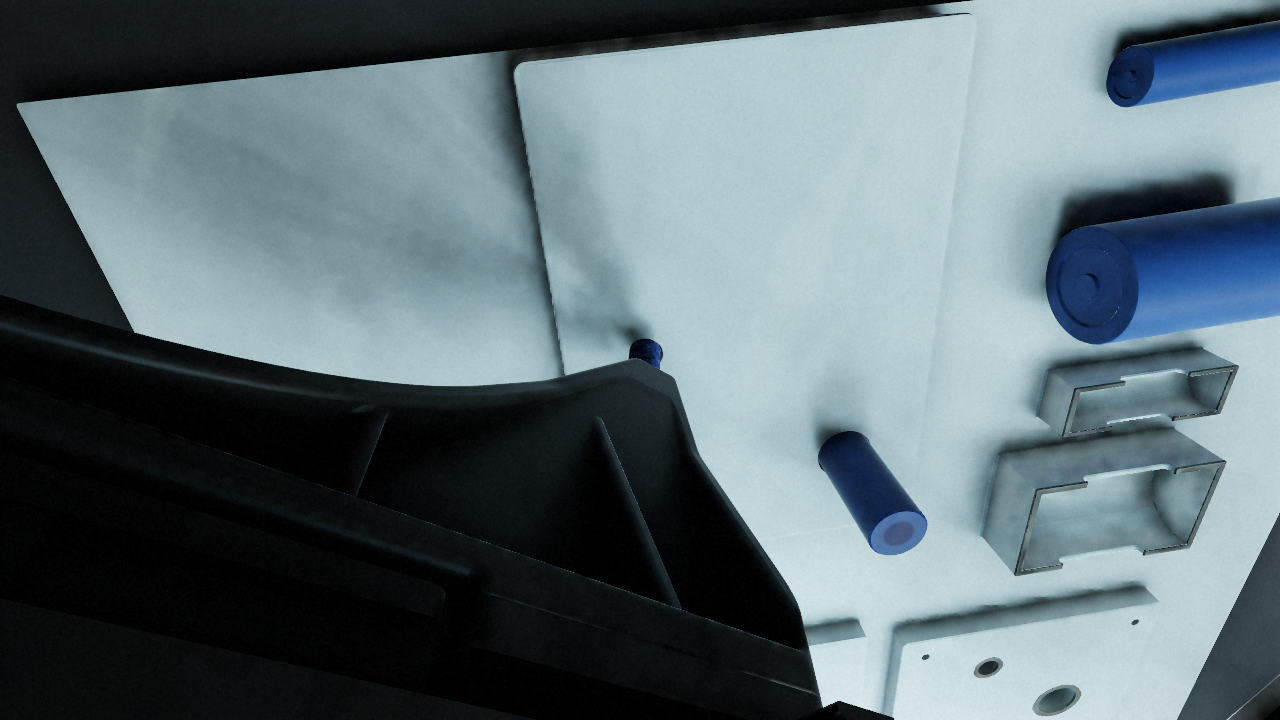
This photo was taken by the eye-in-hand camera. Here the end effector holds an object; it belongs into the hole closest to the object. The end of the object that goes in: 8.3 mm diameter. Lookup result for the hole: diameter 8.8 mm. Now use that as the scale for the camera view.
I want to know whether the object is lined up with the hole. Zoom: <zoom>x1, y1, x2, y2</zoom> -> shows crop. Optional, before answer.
<zoom>600, 290, 700, 390</zoom>
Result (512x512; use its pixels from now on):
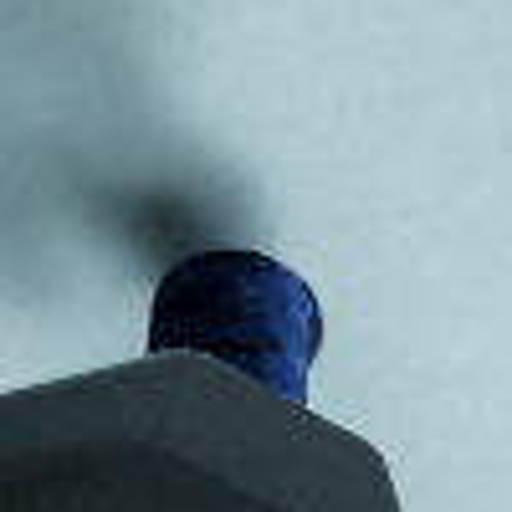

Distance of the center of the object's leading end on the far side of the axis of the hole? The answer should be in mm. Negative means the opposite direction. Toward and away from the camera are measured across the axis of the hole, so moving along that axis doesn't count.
-4

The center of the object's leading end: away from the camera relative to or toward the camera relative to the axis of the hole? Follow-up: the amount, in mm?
4 mm toward

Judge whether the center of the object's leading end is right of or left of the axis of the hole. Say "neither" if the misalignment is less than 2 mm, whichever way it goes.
neither

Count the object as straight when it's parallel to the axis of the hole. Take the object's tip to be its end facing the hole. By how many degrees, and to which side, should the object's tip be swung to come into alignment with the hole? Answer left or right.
11 degrees, left

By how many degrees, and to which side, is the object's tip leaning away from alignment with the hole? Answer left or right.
11 degrees, right

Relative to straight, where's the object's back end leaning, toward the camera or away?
It's leaning away from the camera.

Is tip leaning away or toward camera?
toward
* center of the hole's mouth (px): (237, 332)
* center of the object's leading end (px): (230, 310)
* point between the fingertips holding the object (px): (168, 507)
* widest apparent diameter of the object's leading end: 160 px
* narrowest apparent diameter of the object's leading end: 128 px
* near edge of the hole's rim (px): (218, 258)
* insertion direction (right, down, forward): [-0.11, -0.45, 0.88]
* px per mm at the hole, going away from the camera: 16.6
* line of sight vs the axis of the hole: 28°
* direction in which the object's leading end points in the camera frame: [0.05, -0.60, 0.80]
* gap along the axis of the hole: 4 mm
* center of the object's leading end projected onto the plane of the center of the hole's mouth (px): (221, 275)
